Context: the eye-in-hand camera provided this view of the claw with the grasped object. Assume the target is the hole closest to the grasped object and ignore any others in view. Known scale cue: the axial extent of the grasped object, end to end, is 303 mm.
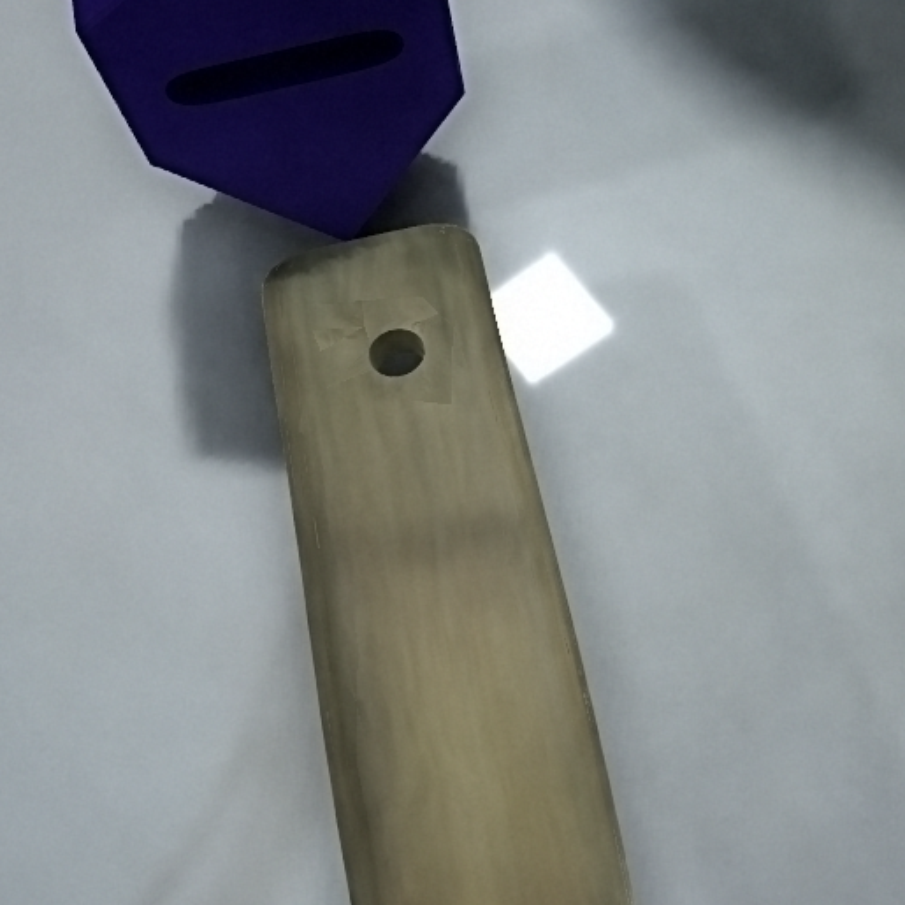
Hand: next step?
Swing the grasped object's back end 7 degrees farther from the camera, pivoting on its leading end. Shift the grasped object 5.2 mm left and 13.9 mm closer to the camera. Then slide it straight in.
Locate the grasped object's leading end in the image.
[366, 250]
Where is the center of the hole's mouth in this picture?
[285, 68]
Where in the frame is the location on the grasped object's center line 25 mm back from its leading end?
[399, 420]
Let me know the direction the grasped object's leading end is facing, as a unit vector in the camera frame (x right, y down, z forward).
[-0.21, -0.86, 0.46]
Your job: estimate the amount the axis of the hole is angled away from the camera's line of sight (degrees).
48
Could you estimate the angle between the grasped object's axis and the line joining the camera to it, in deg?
49
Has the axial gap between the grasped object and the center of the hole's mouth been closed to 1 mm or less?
No
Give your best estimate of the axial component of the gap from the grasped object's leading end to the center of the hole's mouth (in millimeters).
16.4
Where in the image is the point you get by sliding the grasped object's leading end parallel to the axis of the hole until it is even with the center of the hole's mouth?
[344, 140]
